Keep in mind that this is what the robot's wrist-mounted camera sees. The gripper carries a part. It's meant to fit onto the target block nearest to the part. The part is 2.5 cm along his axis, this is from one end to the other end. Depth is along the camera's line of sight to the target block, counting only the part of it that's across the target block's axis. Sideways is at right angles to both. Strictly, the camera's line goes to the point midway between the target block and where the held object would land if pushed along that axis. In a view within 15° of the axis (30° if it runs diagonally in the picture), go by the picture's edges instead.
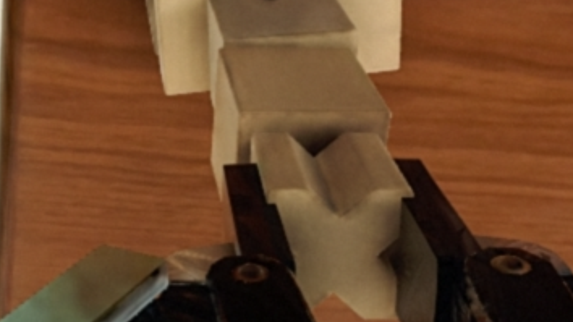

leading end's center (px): x=311, y=190
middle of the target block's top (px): x=309, y=178
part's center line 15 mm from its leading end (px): x=325, y=227
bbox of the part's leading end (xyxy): [246, 131, 378, 247]
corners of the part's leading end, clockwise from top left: x=251, y=131, x=378, y=131, x=368, y=247, x=246, y=247
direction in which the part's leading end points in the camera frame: [-0.01, -0.30, 0.95]
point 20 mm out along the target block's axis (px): x=334, y=240
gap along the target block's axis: 4.2 mm
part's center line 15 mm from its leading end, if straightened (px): x=330, y=237
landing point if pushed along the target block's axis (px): x=306, y=178
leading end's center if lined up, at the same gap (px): x=314, y=190

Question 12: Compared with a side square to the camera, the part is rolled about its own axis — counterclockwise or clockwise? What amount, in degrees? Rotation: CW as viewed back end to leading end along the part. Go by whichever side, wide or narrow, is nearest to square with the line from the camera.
23 degrees clockwise

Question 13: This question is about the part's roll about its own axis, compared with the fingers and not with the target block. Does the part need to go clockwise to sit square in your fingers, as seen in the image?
No

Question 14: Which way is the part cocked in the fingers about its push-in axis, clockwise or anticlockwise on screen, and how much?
clockwise, 2°

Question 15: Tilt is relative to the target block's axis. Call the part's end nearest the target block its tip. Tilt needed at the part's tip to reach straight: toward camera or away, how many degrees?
Toward, 9°

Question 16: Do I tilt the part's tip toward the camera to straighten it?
Yes.

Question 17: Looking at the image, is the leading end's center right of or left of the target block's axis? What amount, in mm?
0.5 mm left

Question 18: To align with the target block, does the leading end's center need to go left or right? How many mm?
0.5 mm right
